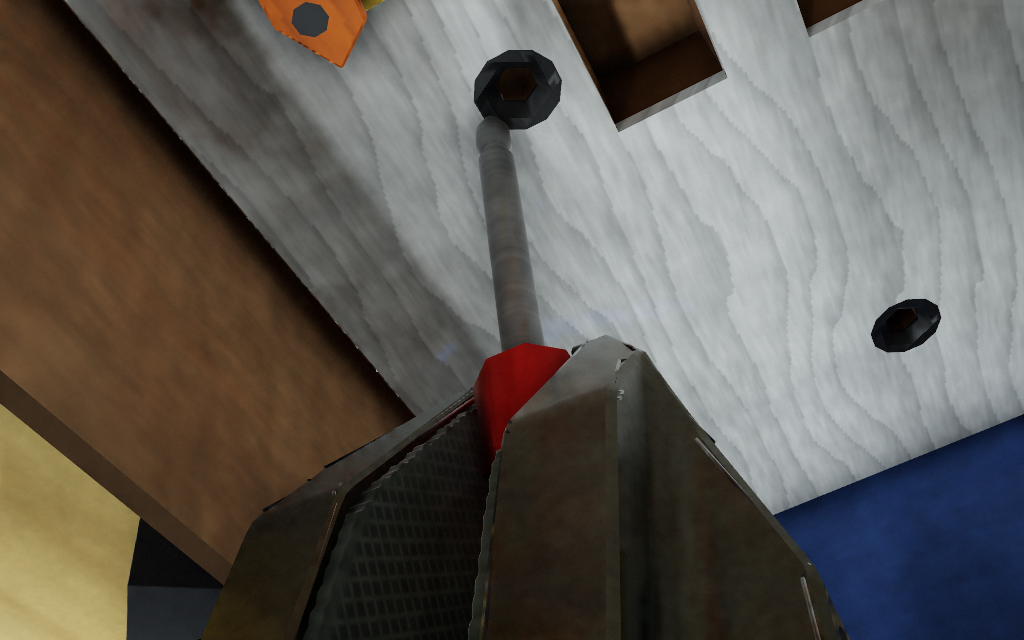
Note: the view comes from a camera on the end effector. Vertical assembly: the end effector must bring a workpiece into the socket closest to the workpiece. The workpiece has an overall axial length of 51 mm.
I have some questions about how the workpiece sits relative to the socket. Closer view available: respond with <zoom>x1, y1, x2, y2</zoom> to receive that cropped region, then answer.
<zoom>360, 0, 660, 300</zoom>
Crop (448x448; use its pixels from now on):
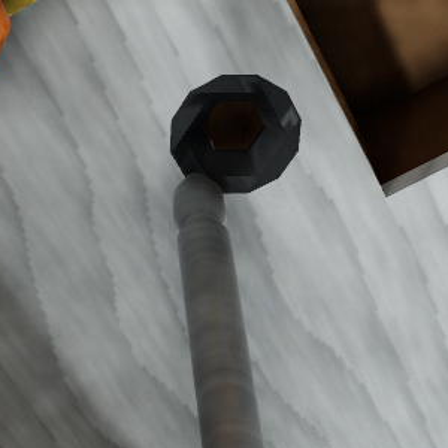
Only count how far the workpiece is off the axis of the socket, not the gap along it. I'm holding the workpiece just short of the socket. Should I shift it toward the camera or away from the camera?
I should shift it toward the camera.
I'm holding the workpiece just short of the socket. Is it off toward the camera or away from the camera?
It's off away from the camera.
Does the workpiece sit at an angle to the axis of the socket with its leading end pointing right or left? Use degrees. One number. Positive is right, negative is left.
2
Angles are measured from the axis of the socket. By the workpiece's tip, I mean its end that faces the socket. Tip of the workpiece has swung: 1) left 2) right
2
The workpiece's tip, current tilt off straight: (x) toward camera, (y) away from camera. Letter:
x
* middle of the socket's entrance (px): [235, 135]
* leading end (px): [194, 180]
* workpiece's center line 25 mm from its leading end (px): [225, 394]
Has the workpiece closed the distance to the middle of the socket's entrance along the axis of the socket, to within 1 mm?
yes
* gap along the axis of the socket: 0.0008 m
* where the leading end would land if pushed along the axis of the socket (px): [193, 175]
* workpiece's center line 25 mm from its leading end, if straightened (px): [236, 369]
